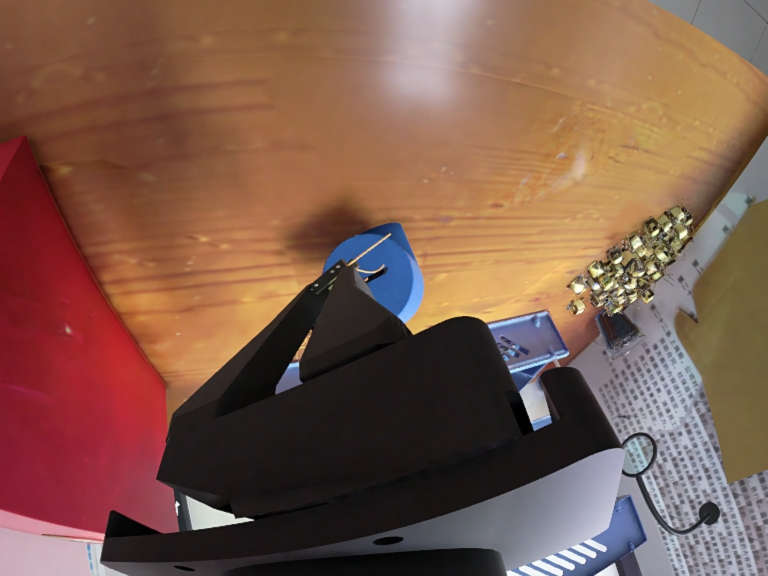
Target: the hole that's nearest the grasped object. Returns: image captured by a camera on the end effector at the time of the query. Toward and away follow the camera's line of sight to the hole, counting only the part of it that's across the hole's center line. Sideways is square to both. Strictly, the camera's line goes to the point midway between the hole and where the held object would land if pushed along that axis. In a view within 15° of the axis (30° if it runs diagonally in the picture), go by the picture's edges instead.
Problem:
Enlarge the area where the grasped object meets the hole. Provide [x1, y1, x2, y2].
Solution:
[290, 240, 430, 380]
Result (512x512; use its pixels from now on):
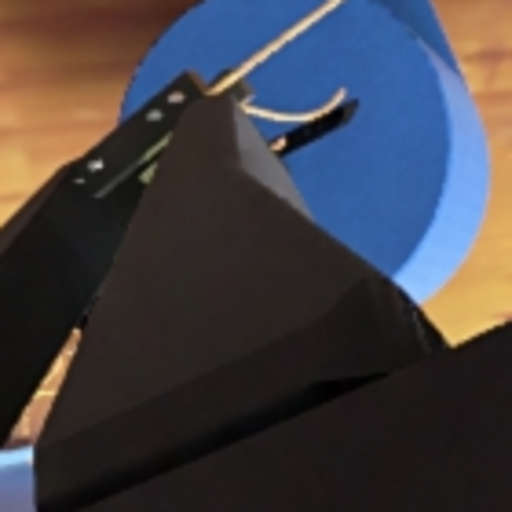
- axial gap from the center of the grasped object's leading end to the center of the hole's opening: 22.6 mm
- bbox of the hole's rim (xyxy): [204, 110, 345, 186]
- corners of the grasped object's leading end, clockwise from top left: [210, 194], [340, 90], [344, 96], [214, 199]
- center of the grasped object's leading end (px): [276, 145]
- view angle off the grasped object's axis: 13.1 degrees

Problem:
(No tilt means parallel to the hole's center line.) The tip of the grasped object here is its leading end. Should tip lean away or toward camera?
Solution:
toward

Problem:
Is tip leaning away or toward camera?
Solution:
away
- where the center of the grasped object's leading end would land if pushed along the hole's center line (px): [325, 166]
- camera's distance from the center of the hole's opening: 20.3 cm

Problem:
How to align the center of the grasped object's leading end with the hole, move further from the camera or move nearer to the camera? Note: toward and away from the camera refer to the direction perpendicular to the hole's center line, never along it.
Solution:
further

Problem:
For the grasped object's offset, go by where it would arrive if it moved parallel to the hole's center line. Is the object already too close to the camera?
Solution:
Yes

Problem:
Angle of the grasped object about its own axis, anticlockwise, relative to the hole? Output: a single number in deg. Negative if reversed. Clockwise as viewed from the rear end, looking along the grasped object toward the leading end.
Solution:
11.3
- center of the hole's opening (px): [275, 149]
